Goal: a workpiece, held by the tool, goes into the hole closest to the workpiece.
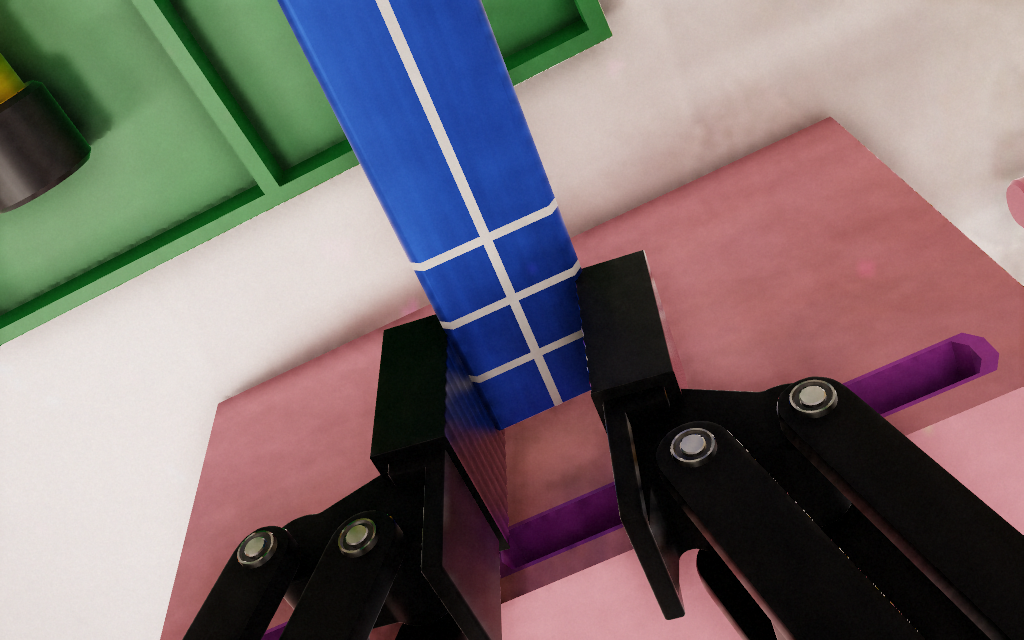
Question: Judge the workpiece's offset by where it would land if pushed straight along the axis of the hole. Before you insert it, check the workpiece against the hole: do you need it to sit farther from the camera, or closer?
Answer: Closer
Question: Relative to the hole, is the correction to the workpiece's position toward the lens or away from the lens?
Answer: Toward the lens
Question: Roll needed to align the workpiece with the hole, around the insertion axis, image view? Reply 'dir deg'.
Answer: cw 6
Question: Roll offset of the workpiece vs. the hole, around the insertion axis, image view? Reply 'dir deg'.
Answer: ccw 6
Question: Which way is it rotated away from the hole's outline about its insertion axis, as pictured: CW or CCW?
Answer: CCW
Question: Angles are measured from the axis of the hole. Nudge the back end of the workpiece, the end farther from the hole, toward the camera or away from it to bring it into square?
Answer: Away from it
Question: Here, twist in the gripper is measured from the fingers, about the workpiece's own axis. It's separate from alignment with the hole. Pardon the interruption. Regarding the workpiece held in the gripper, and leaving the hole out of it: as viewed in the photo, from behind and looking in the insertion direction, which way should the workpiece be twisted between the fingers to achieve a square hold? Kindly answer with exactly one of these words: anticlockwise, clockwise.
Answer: clockwise
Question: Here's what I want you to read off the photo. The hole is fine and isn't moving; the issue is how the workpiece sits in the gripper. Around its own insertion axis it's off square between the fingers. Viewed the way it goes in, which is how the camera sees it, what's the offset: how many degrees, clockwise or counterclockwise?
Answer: 13 degrees counterclockwise
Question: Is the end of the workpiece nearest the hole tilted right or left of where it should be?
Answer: left
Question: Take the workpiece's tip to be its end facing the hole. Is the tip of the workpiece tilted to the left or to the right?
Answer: The tip is tilted to the left.
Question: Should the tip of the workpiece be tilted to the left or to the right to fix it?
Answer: The tip should be tilted to the right.
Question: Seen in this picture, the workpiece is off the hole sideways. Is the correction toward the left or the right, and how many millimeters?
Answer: Toward the left, 5 mm
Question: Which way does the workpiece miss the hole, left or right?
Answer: right
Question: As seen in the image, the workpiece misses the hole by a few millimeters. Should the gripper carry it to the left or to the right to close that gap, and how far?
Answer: To the left, 5 mm
